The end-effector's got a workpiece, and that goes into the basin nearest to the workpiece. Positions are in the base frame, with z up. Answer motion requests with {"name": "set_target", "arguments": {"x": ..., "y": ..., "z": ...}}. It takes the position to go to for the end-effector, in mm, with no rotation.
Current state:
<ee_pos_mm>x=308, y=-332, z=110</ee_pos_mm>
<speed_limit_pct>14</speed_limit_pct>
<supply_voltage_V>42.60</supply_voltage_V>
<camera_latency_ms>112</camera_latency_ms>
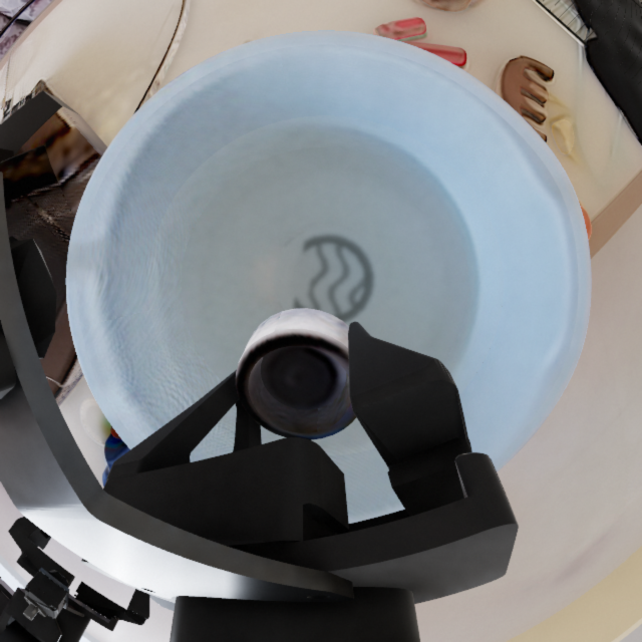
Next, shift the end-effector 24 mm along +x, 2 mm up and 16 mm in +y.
{"name": "set_target", "arguments": {"x": 332, "y": -316, "z": 112}}
